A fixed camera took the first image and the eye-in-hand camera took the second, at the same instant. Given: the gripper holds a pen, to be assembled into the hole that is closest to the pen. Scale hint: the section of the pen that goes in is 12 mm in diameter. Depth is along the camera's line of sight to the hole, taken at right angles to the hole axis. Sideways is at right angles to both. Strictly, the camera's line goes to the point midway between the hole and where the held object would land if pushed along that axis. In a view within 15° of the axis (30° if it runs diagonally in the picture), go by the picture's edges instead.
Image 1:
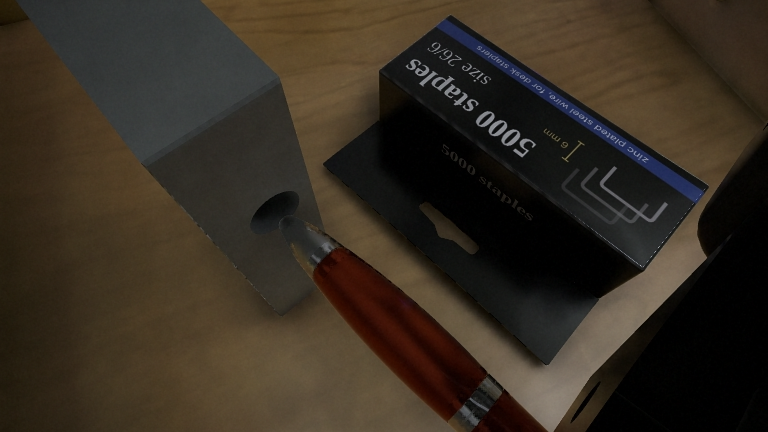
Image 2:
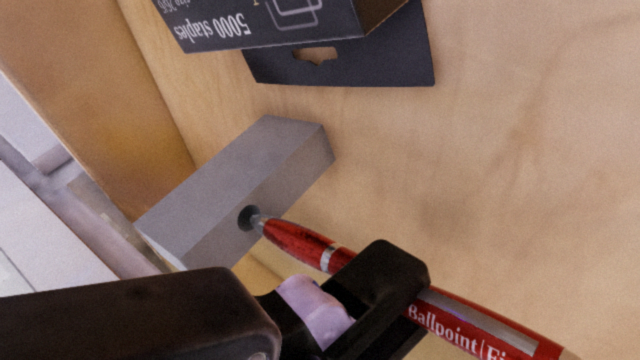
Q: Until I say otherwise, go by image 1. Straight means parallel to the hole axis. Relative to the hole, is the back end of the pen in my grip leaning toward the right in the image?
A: Yes

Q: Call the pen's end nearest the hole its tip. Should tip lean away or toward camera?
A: toward

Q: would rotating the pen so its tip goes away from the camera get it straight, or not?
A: no
